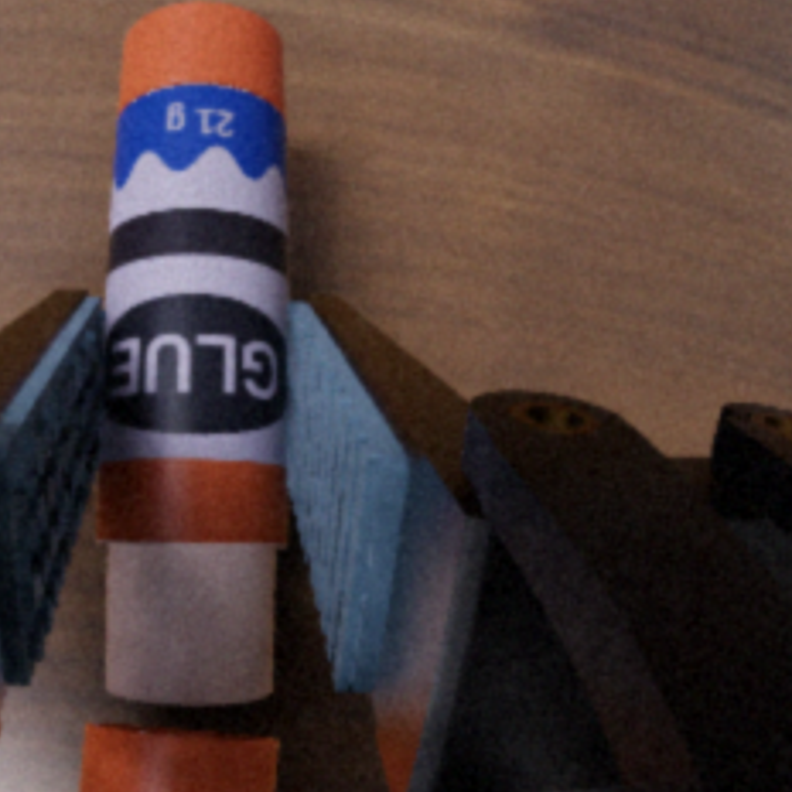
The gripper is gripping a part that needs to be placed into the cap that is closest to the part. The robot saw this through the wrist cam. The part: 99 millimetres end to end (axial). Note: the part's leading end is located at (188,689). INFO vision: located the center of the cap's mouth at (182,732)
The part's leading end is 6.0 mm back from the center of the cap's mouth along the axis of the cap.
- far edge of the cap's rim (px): (182,729)
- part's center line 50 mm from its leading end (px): (196,332)
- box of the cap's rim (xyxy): [95, 723, 268, 740]
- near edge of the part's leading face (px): (188,705)
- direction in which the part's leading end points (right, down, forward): [-0.02, 0.99, -0.13]
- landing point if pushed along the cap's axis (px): (184,732)
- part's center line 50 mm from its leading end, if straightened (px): (219,356)
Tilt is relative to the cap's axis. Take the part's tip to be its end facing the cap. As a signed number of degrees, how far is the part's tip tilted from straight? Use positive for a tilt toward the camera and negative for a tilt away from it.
-11°
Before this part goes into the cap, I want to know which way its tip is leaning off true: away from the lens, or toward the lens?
Away from the lens
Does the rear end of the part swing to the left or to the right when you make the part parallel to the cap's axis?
right
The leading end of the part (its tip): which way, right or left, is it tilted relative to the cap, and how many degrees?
Right, 4°
